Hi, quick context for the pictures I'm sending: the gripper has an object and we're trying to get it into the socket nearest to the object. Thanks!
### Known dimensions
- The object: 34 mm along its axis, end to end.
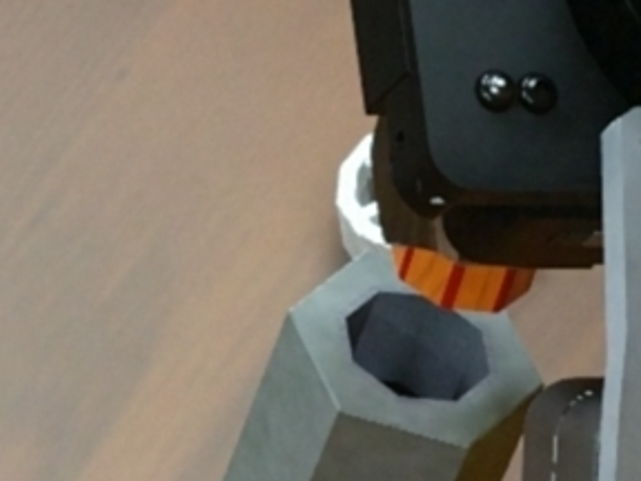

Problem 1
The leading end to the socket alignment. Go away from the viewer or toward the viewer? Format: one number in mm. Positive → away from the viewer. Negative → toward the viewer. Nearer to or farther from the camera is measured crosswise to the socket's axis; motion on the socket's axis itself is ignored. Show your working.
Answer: Leading end at [458, 268], socket at [417, 345]
Gap along the axis ≈ 19.9 mm
Pushed straight in, it lands at [422, 355]
Its miss has a component of 6.5 px toward the viewer
Scale that way ≈ 4.39 px/mm
Offset = 6.5 / 4.39 = 1.5 mm
=> 1.5
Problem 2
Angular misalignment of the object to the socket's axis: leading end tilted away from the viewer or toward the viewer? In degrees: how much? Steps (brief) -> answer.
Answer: If it were straight, the object would be seen about 48° from end-on
It's seen about 53° from end-on
Its rear end leans 53 - 48 = 5° away from the viewer, so its leading end points toward the viewer
=> Toward, 5 deg
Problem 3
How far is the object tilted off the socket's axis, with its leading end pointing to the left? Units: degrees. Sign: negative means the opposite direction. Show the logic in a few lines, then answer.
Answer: Leading end at [458, 268]
10 mm back along its center line: [475, 218]
If it were straight, that would be at [477, 223]
The difference has a component of 3.4 px to the left
At about 6.57 px/mm, that's 3.4 / 6.57 = 0.5 mm
Its rear end leans asin(0.5 / 10) = 3° that way, so its leading end points to the right
=> -3
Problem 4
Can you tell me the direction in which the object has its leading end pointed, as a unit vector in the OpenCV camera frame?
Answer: [-0.22, 0.75, 0.63]
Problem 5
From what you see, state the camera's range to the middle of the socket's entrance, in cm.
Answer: 83.3 cm
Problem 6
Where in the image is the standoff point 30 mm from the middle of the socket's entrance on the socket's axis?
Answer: [472, 213]
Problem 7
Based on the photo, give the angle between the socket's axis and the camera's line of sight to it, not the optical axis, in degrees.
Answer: 47 deg
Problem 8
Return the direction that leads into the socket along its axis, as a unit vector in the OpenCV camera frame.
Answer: [-0.24, 0.67, 0.71]
